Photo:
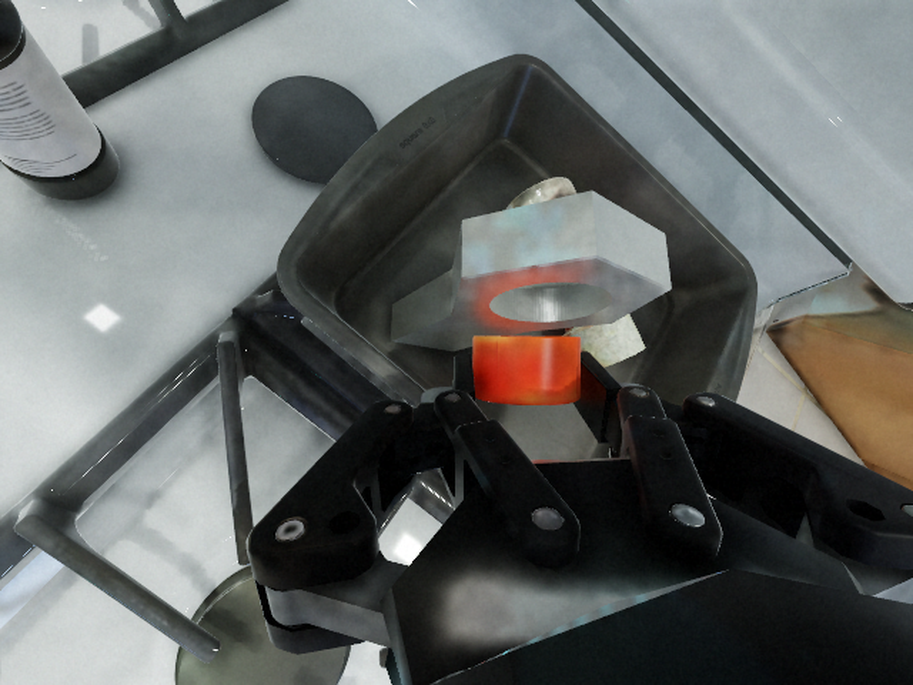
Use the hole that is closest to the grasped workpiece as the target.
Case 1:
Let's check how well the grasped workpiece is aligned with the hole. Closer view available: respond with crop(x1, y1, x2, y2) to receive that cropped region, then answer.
crop(400, 190, 670, 460)
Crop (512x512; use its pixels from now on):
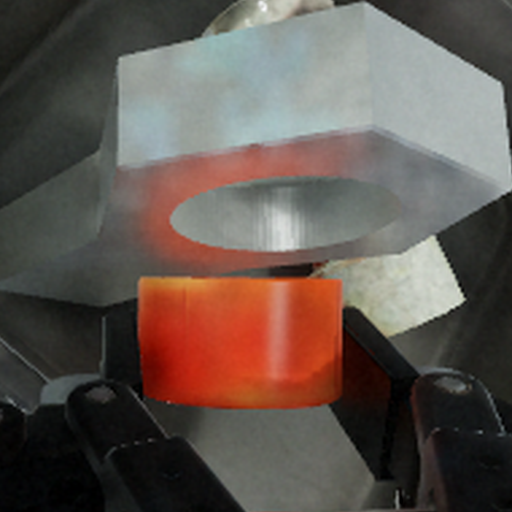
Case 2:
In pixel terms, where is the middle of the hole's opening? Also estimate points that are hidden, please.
(282, 218)
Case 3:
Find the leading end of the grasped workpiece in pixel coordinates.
(238, 278)
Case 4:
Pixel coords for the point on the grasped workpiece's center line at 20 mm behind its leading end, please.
(237, 371)
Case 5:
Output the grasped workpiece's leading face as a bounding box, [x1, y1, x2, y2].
[139, 277, 342, 279]
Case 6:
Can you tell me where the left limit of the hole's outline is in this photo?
(171, 224)
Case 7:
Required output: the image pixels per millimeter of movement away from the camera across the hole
1.7
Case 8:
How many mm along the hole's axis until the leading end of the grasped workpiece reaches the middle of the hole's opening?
7.9 mm
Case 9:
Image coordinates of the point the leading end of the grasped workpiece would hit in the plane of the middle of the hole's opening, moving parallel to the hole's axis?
(237, 242)
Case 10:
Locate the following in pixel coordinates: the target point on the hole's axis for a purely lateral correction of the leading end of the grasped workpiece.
(283, 257)
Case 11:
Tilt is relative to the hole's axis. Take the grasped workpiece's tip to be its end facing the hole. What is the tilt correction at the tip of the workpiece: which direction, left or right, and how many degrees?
Left, 2.5°
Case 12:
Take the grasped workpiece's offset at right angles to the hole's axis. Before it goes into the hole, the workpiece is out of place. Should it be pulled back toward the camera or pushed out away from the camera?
Pulled back
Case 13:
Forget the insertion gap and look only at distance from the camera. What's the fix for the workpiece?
Move it toward the camera.
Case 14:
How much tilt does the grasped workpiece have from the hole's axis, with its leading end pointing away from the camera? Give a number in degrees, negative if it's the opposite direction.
-14.5
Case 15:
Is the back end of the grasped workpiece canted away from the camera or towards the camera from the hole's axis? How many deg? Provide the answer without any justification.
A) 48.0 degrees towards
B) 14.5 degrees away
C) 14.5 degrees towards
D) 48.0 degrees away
B
